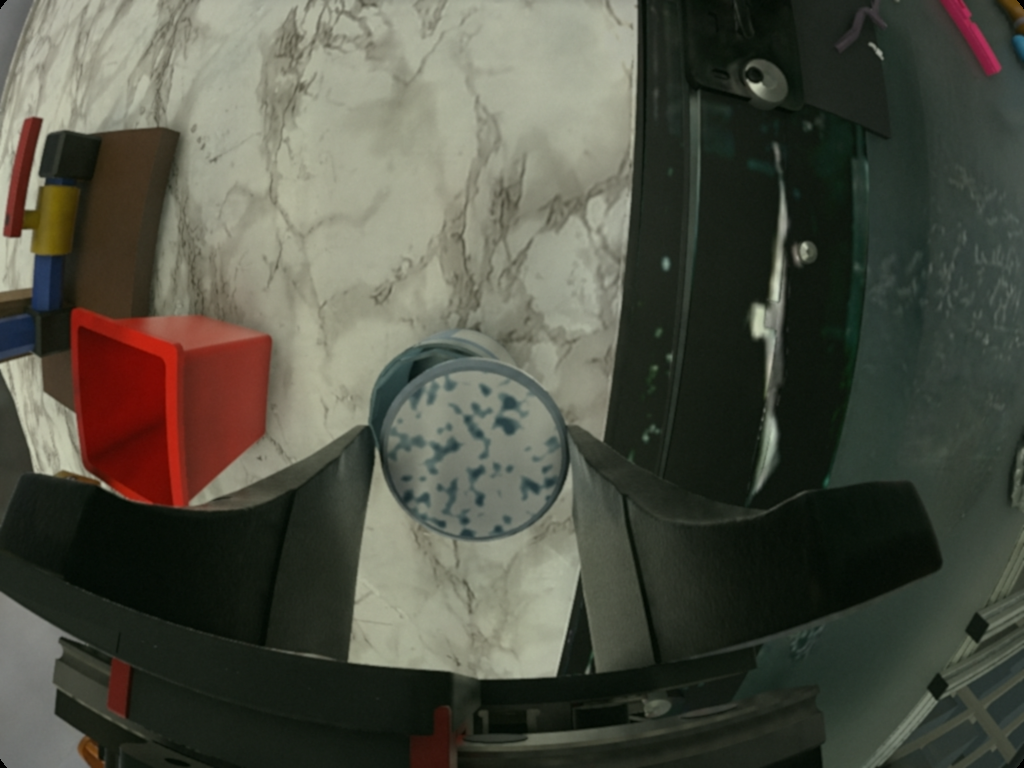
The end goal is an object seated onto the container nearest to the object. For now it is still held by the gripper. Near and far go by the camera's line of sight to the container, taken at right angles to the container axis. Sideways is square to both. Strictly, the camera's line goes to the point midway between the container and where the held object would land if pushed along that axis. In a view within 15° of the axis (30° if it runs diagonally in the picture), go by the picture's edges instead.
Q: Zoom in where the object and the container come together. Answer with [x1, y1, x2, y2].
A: [330, 280, 700, 650]
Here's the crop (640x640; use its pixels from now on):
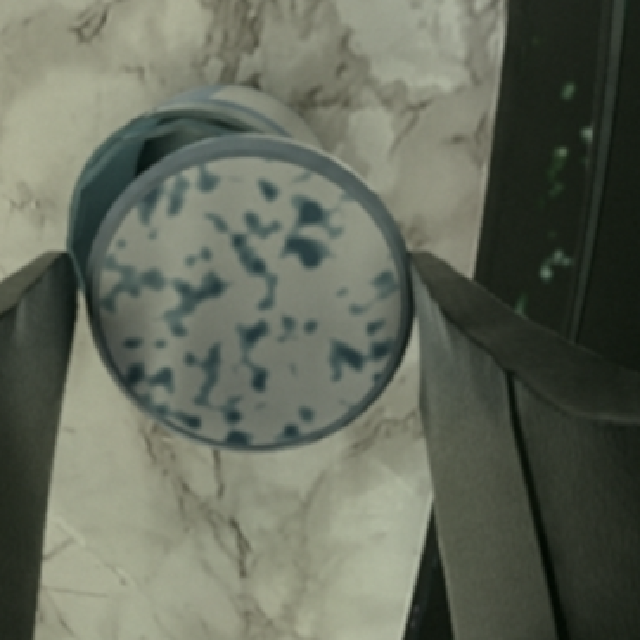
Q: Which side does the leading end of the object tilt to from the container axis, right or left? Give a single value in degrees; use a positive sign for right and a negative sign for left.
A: -2
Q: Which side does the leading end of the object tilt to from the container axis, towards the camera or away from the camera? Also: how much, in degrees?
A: 7° away
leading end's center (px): x=251, y=292
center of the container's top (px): x=184, y=251
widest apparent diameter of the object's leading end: 314 px
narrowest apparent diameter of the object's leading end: 298 px
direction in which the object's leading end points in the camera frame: [-0.03, -0.14, 0.99]
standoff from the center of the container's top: 17.2 mm
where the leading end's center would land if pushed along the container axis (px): x=262, y=264
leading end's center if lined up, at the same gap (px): x=166, y=278
